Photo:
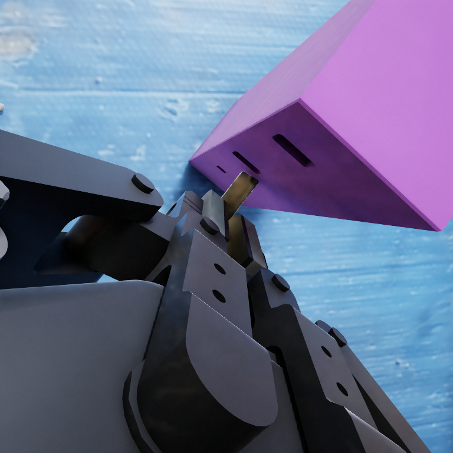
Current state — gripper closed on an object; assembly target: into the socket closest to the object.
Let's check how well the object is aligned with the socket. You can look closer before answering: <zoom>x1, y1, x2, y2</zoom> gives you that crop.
<zoom>220, 120, 320, 220</zoom>
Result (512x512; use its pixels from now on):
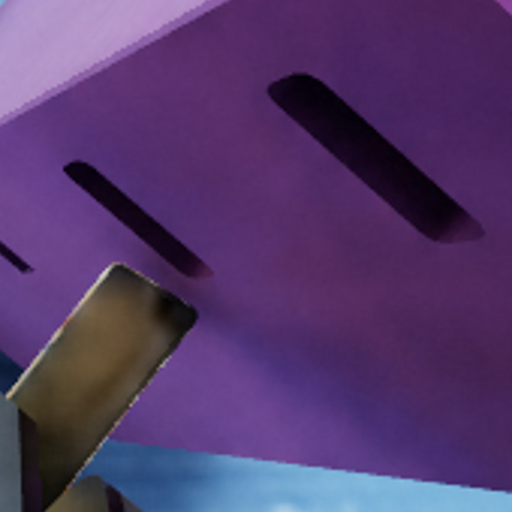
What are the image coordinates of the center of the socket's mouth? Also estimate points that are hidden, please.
(137, 221)
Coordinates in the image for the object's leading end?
(161, 282)
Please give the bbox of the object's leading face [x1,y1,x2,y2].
[118, 248, 204, 316]
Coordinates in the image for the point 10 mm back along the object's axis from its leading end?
(72, 397)
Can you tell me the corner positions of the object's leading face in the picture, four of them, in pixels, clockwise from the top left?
(118, 252), (125, 248), (204, 313), (196, 316)
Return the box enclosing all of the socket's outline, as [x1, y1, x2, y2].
[58, 158, 219, 280]
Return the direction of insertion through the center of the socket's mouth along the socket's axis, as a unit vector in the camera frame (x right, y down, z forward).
[0.61, -0.79, 0.07]
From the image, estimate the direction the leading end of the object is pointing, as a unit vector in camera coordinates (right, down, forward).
[0.61, -0.79, 0.08]
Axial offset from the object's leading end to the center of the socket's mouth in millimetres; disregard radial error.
0.5 mm
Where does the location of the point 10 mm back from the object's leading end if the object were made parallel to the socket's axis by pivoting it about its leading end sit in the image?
(72, 397)
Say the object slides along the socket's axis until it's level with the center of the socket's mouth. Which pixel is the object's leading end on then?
(165, 277)
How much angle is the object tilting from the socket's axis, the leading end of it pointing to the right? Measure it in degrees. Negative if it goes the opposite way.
0
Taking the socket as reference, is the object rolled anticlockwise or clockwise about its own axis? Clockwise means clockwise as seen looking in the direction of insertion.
anticlockwise
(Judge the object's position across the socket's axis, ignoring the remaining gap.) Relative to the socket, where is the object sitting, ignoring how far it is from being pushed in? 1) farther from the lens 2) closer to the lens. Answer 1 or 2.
1
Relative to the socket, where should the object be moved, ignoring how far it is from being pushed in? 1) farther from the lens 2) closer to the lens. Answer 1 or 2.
2
